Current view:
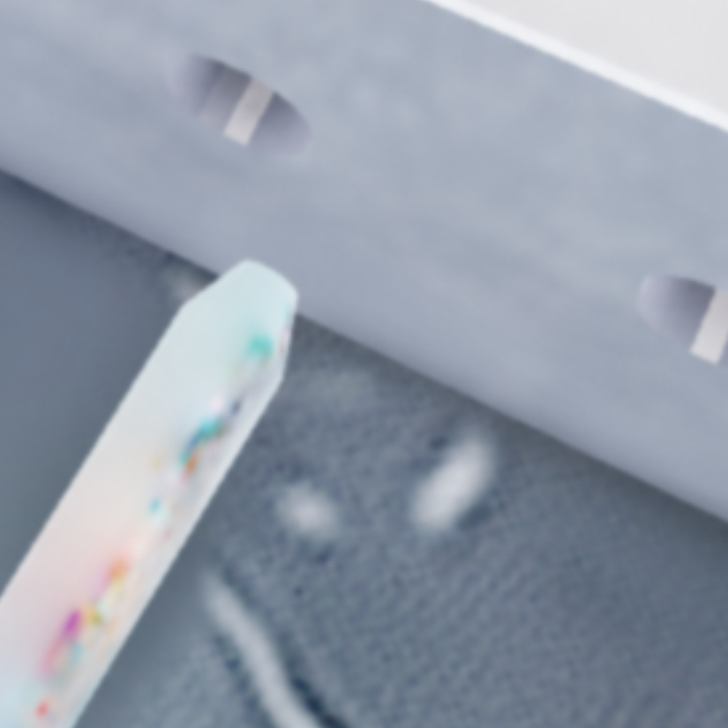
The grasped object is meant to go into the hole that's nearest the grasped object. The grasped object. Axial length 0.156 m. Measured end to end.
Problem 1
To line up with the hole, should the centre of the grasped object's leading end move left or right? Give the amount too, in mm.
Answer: Left, 6.9 mm
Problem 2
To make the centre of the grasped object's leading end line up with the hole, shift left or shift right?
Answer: Left
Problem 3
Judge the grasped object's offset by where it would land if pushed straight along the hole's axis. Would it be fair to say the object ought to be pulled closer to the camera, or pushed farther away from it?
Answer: pushed
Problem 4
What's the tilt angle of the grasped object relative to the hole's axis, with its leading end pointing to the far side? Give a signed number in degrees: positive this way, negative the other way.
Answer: 2.0
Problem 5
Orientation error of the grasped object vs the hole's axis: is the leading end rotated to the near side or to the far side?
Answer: Far side
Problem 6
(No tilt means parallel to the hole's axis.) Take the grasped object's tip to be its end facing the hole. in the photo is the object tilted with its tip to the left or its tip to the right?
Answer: right
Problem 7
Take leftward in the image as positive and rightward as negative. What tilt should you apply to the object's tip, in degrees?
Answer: 4.0°
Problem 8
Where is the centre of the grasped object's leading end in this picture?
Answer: (268, 281)
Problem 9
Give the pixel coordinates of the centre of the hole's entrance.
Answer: (233, 104)
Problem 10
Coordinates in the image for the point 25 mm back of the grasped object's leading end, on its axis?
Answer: (49, 639)
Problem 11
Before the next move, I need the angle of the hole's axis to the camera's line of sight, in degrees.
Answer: 67.9°
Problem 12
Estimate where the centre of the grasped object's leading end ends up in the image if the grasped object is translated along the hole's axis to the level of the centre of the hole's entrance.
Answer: (336, 148)
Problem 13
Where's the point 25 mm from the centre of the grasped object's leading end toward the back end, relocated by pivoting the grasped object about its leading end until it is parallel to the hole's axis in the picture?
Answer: (74, 659)
